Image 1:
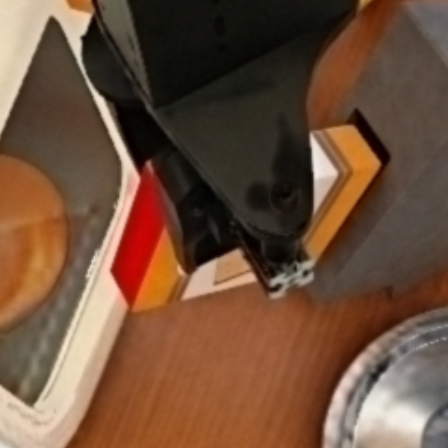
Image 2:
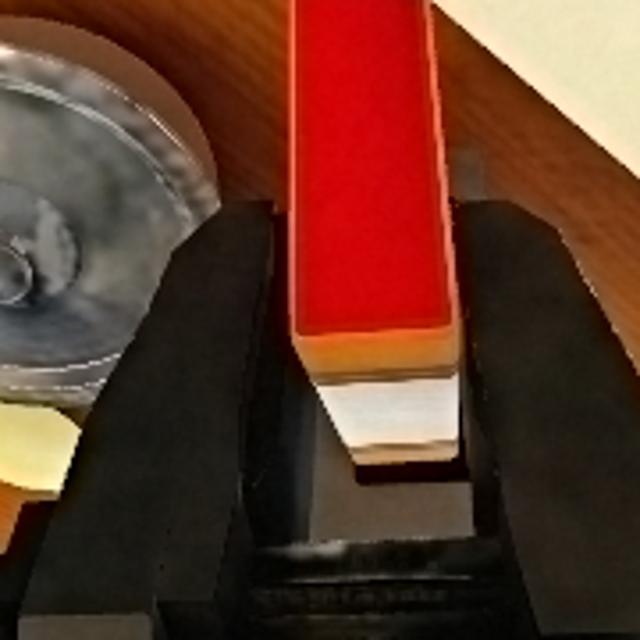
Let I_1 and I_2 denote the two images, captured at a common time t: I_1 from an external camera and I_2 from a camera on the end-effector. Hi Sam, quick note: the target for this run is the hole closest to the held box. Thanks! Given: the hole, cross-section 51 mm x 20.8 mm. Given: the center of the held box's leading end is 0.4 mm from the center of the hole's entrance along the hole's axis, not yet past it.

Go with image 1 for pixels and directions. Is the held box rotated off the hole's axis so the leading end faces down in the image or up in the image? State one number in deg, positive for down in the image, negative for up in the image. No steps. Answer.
-0.2
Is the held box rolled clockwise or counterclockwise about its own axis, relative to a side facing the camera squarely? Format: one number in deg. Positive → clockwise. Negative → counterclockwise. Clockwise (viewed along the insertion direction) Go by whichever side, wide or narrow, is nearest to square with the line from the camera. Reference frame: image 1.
-35.1
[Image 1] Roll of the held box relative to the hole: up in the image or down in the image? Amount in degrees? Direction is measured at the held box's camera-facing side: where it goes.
Up, 1.0 degrees
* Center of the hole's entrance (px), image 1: (333, 191)
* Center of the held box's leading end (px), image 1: (333, 199)
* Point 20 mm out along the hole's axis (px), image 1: (284, 201)
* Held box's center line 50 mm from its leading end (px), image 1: (203, 228)
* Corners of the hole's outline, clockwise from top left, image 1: (356, 105), (392, 157), (314, 265), (285, 219)
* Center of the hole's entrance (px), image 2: (409, 330)
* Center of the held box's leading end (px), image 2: (397, 321)
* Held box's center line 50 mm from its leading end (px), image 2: (378, 210)
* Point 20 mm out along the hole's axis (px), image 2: (403, 295)
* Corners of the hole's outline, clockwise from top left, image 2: (349, 201), (456, 196), (479, 481), (354, 485)
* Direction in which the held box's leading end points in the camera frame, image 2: [0.08, 0.52, 0.85]
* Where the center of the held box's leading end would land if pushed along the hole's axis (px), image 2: (398, 322)
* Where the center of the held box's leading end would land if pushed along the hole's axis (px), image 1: (334, 199)
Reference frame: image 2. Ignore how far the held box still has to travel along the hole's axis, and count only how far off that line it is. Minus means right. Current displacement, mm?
1.8 mm
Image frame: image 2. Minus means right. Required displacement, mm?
-1.8 mm
